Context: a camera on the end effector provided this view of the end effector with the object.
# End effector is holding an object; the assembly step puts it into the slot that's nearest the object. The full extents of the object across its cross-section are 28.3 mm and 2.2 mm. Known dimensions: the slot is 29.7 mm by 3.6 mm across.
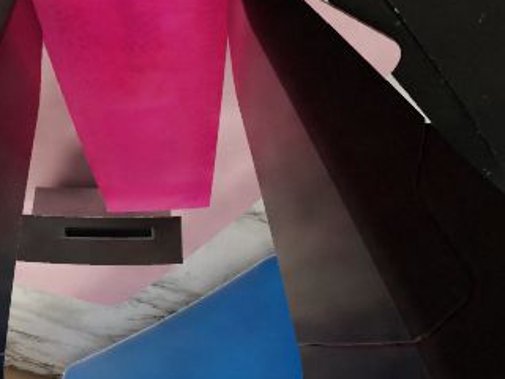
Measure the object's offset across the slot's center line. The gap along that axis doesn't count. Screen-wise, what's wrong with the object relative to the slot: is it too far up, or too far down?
It's too far up on the screen.

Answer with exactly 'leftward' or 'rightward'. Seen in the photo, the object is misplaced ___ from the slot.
rightward

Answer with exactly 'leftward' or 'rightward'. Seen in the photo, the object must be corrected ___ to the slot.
leftward

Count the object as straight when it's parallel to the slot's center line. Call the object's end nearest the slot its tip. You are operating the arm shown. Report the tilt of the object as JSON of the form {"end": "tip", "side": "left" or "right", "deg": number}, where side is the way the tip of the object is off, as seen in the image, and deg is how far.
{"end": "tip", "side": "right", "deg": 5}

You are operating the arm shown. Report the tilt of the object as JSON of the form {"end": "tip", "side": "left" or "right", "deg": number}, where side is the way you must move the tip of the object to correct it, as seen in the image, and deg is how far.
{"end": "tip", "side": "left", "deg": 5}

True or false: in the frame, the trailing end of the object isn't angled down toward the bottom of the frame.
True
